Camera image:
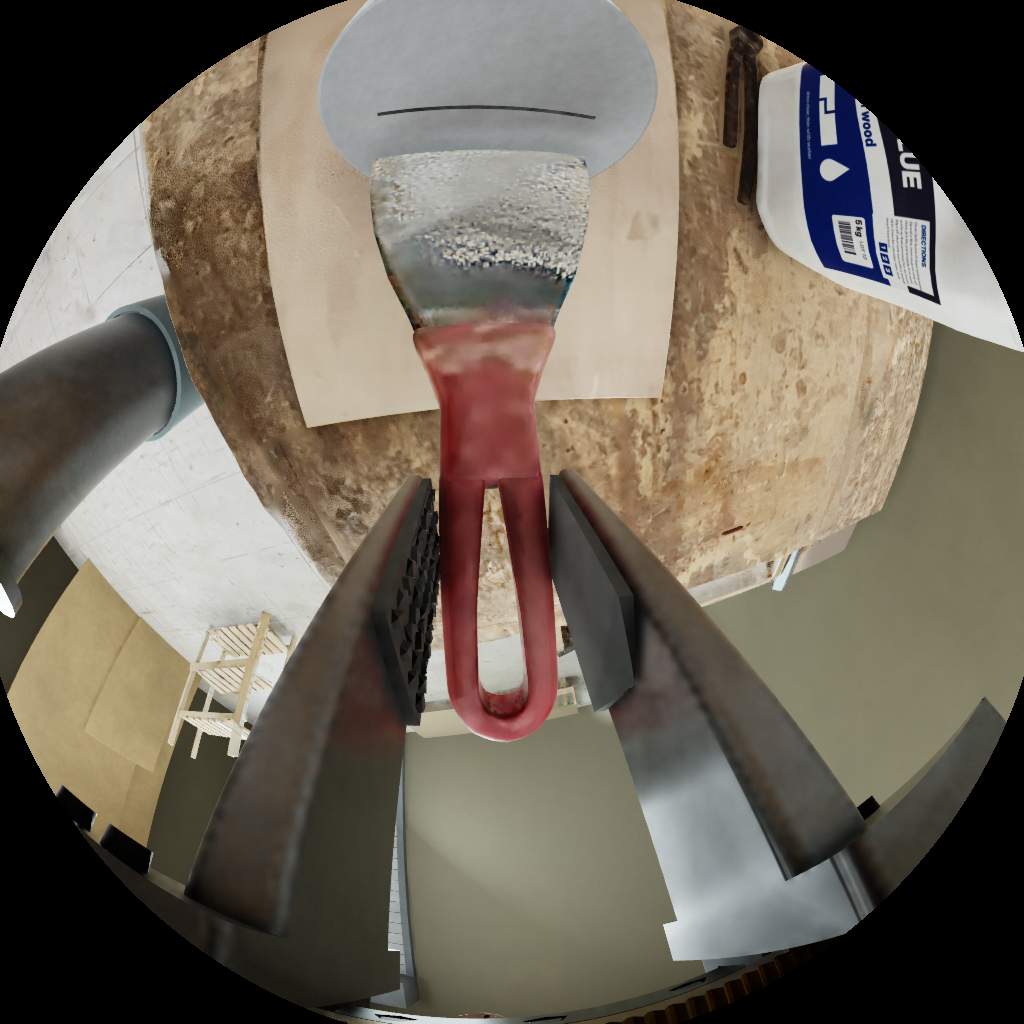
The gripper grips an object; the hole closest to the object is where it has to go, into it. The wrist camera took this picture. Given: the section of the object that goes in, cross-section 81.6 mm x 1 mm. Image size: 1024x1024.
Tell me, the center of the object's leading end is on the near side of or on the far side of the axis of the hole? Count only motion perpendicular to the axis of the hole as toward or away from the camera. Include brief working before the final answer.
Leading end at (479, 150), hole at (488, 107)
Gap along the axis ≈ 13.8 mm
Pushed straight in, it lands at (479, 132)
Its miss has a component of 24.8 px to the far side
Scale that way ≈ 1.8 px/mm
Offset = 24.8 / 1.8 = 13.8 mm
Answer: Far side
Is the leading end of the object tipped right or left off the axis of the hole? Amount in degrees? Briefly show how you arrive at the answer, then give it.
Leading end at (479, 150)
50 mm back along its center line: (481, 233)
If it were straight, that would be at (482, 240)
The difference has a component of 0.2 px left
At about 3.19 px/mm, that's 0.2 / 3.19 = 0.1 mm
Its back end leans asin(0.1 / 50) = 0° that way
Answer: 0 deg
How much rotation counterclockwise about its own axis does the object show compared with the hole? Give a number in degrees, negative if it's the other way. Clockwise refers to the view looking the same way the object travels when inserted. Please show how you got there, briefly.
Across its leading end, its midline runs from (373, 159) to (585, 157)
Matched to the hole, that would run from (373, 158) to (584, 158)
So it's rolled about 1° counterclockwise
Answer: 1
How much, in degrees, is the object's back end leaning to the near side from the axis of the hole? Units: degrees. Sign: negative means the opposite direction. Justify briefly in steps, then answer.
If it were straight, the object would be seen about 38° from end-on
It's seen about 34° from end-on
Its back end leans 38 - 34 = 4° to the near side, so its leading end points to the far side
Answer: 4
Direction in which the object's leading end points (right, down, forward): [-0.05, -1.00, 0.00]
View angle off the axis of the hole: 32 deg
